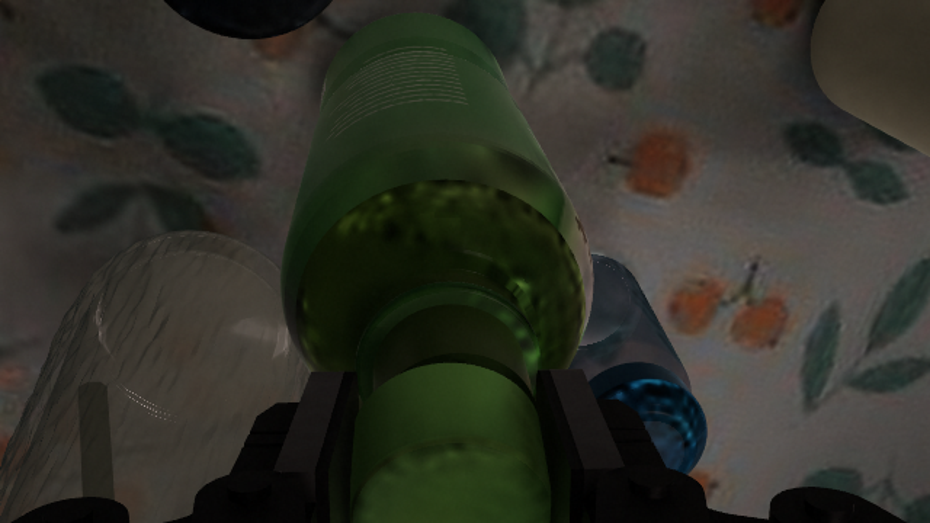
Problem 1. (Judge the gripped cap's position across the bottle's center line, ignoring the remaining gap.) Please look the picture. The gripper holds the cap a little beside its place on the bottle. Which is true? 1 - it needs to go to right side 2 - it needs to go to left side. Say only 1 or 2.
1
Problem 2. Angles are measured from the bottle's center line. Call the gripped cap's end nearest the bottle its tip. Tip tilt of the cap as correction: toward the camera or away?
As correction, the tip should be tilted 7° away from the camera.
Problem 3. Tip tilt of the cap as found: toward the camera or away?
As found, the tip is tilted 7° toward the camera.
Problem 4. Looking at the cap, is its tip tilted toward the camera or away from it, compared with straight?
toward
